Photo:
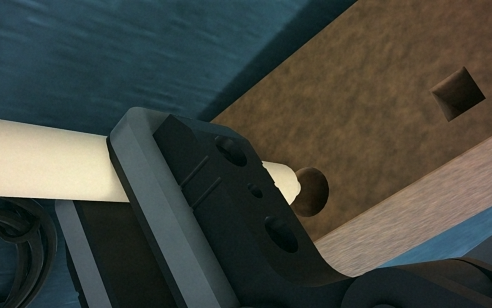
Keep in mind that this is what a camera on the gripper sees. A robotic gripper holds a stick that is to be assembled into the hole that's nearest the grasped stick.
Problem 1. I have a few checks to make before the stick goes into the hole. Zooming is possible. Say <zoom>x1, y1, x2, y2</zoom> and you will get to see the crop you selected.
<zoom>260, 160, 360, 260</zoom>
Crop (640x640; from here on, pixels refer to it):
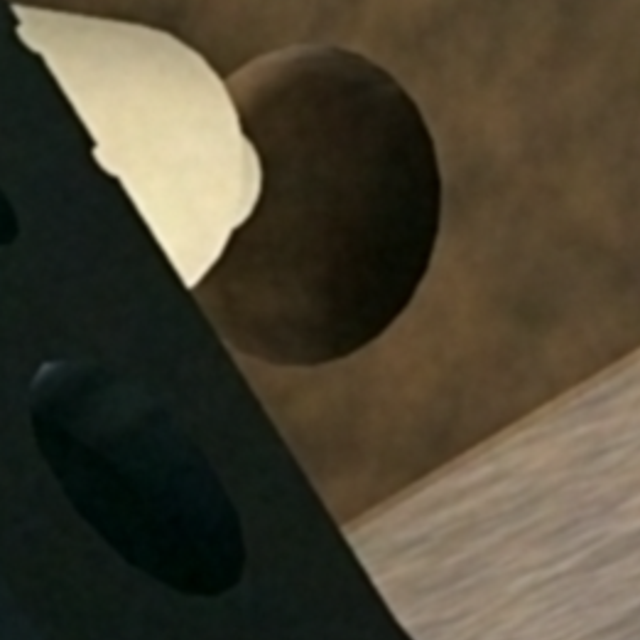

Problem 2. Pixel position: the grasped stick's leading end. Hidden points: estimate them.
[221, 179]

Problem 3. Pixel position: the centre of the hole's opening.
[301, 204]

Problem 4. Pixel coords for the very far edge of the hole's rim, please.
[170, 178]

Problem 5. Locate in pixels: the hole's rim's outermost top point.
[330, 45]

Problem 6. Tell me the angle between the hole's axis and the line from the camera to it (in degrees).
33°

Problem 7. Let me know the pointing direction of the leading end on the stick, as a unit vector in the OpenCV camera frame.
[0.62, 0.11, 0.78]

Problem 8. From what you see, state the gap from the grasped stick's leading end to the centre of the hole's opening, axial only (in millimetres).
1.4 mm

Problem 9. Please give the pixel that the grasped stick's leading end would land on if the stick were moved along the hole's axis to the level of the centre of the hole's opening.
[240, 183]

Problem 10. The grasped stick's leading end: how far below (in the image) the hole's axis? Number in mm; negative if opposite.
-0.4

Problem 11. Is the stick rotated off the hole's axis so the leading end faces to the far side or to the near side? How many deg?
0°

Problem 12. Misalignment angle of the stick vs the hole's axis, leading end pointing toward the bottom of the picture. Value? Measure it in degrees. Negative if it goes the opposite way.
-3

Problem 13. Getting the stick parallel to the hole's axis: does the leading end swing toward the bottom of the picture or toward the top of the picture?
Down

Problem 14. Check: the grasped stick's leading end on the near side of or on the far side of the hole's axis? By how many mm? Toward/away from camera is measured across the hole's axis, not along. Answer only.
Far side, 3.0 mm

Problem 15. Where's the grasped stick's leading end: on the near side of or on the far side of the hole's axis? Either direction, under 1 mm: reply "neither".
Far side
